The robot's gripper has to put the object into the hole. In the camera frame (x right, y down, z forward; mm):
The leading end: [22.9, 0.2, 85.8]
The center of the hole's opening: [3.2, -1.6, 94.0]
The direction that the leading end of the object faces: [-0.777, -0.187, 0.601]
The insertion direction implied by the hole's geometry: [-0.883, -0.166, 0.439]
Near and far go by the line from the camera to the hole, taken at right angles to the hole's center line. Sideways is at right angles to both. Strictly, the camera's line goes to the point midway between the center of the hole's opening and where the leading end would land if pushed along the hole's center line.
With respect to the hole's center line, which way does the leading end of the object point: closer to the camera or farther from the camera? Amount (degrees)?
11 deg farther
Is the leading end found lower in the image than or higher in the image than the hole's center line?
Higher
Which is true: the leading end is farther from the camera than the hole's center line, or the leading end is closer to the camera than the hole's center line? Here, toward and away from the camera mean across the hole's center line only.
Farther
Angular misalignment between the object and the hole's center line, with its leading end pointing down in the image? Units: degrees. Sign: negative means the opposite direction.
-2
